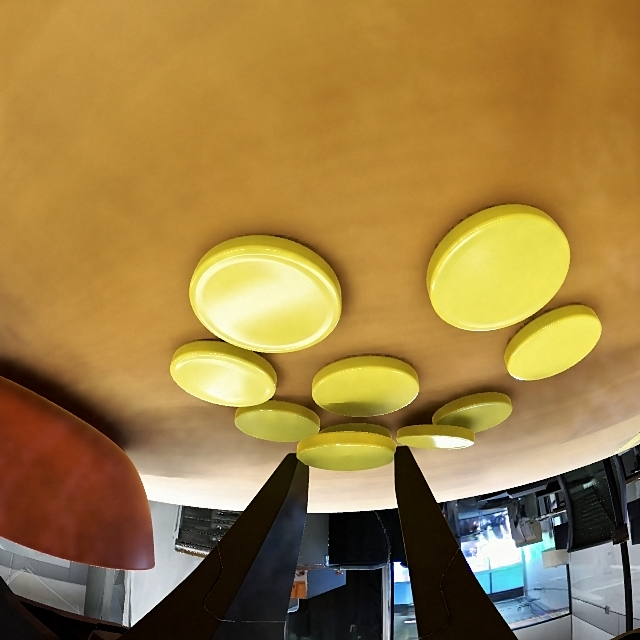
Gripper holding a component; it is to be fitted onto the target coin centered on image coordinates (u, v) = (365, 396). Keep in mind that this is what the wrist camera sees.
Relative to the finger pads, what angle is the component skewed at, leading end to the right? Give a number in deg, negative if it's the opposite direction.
0
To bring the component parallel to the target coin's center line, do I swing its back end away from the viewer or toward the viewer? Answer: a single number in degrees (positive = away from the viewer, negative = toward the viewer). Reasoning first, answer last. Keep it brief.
If it were straight, the component would be seen about 72° from end-on
It's seen about 72° from end-on
Its back end leans 72 - 72 = 0°
Answer: 0
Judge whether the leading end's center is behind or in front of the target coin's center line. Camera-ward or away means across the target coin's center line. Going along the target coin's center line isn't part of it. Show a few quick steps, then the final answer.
Leading end at [346, 447], target coin at [365, 396]
Gap along the axis ≈ 9.7 mm
Pushed straight on, it lands at [346, 417]
Its miss has a component of 20.0 px away from the viewer
Scale that way ≈ 1.49 px/mm
Offset = 20.0 / 1.49 = 13.4 mm
Answer: Behind
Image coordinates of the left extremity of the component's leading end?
[297, 447]
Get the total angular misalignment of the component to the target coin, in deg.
1
